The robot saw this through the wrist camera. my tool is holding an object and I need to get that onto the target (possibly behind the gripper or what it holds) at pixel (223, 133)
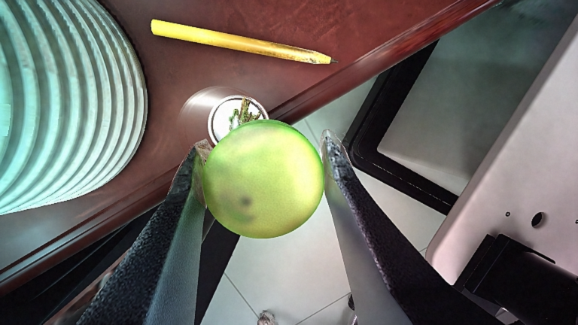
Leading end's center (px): [265, 172]
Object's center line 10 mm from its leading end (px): [265, 179]
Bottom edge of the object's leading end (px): [266, 219]
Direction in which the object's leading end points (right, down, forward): [-0.12, -0.26, 0.96]
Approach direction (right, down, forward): [-0.12, -0.20, 0.97]
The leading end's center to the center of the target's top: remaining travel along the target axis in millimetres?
Can't tell exactly when looking along the axis: probably 2 to 16 mm. A look from the side would settle it.
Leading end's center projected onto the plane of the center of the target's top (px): [264, 167]
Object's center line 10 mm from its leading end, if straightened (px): [265, 177]
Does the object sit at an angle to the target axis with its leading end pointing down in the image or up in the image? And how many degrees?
4 deg up
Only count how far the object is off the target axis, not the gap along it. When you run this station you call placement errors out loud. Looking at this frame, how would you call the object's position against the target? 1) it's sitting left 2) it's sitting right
2
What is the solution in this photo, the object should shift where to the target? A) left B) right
A
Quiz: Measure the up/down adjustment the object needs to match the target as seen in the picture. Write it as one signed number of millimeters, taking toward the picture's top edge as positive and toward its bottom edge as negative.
+17.9 mm
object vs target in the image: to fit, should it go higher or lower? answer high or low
high
